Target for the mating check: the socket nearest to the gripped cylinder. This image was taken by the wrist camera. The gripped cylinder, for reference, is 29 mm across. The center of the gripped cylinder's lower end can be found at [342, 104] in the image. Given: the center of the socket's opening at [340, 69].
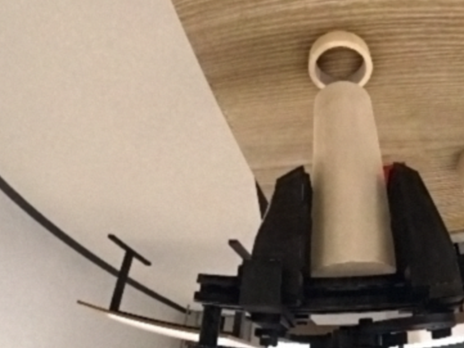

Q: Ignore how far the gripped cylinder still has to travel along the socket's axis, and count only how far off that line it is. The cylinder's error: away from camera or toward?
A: Toward the camera.
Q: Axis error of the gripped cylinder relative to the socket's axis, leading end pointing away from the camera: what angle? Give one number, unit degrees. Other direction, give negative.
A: 1
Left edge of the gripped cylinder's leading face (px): [314, 106]
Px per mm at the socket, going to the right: 1.6
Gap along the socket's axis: 43 mm
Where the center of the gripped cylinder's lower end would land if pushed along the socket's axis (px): [339, 61]
